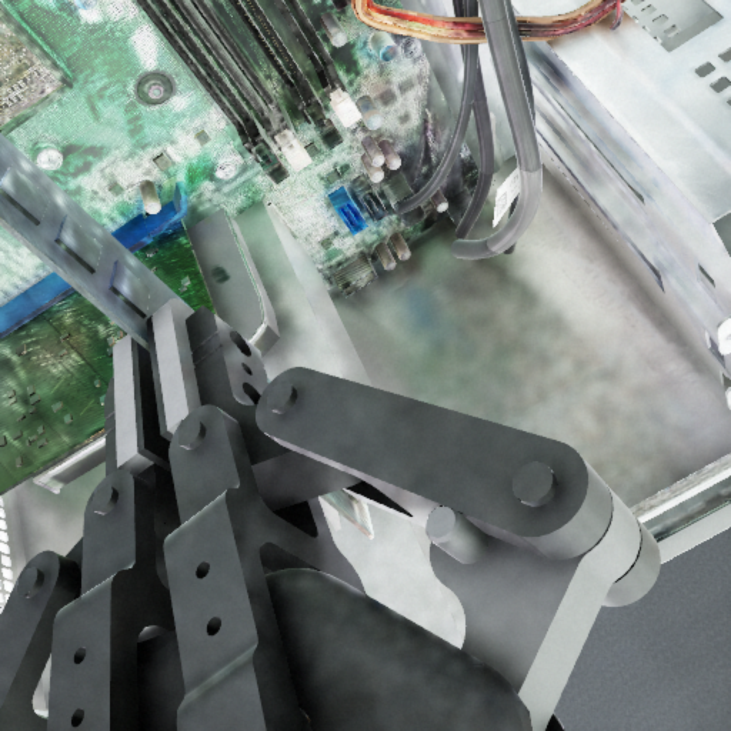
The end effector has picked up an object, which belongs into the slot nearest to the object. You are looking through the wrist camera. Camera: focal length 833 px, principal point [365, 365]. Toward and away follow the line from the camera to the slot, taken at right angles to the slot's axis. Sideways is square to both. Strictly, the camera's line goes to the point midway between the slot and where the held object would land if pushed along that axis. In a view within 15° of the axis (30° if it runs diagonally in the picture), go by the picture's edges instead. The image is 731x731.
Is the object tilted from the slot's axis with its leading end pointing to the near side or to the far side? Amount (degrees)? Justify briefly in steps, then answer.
Leading end at [363, 497]
50 mm back along its center line: [232, 381]
If it were straight, that would be at [269, 423]
The difference has a component of 67.0 px to the far side
At about 3.47 px/mm, that's 67.0 / 3.47 = 19.3 mm
Its tail end leans asin(19.3 / 50) = 23° that way, so its leading end points to the near side
Answer: Near side, 23 degrees
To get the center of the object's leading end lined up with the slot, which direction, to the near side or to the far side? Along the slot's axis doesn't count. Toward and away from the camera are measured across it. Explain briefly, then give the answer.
Leading end at [363, 497], slot at [320, 482]
Gap along the axis ≈ 8.7 mm
Pushed straight in, it lands at [375, 507]
Its miss has a component of 59.2 px to the near side
Scale that way ≈ 3.12 px/mm
Offset = 59.2 / 3.12 = 19.0 mm
Answer: Far side
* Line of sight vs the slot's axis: 33 degrees
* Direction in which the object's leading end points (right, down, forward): [0.60, 0.61, 0.51]
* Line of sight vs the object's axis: 53 degrees
